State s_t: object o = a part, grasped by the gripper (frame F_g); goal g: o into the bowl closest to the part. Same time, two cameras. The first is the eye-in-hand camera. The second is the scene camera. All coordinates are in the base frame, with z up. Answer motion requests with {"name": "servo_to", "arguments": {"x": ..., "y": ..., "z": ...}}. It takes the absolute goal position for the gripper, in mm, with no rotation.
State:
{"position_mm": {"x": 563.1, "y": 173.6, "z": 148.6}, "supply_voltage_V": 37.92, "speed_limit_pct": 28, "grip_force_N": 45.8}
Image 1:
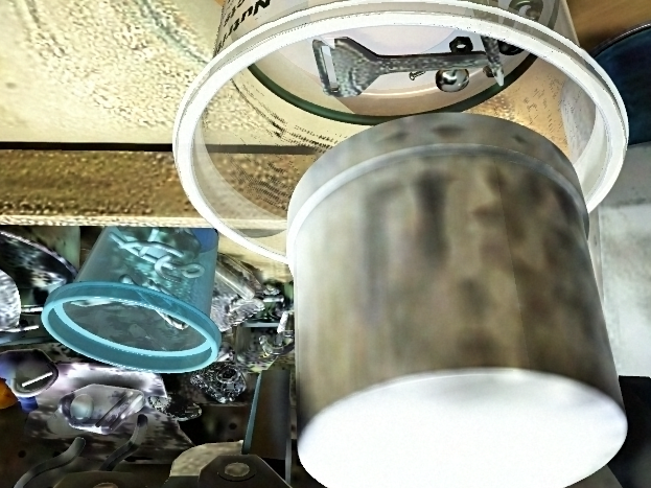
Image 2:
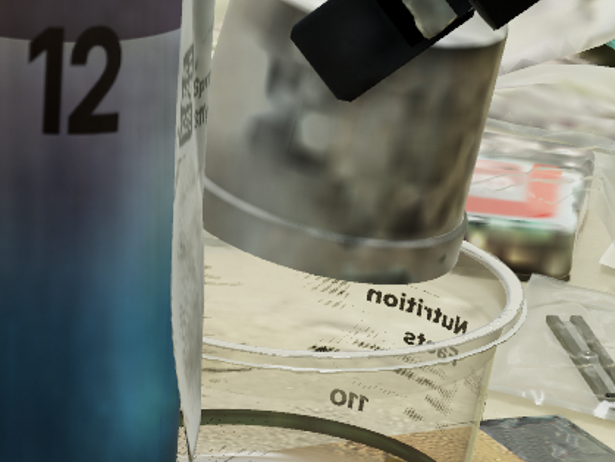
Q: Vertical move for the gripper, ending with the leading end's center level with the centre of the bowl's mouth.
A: {"name": "servo_to", "arguments": {"x": 563.1, "y": 173.6, "z": 131.1}}
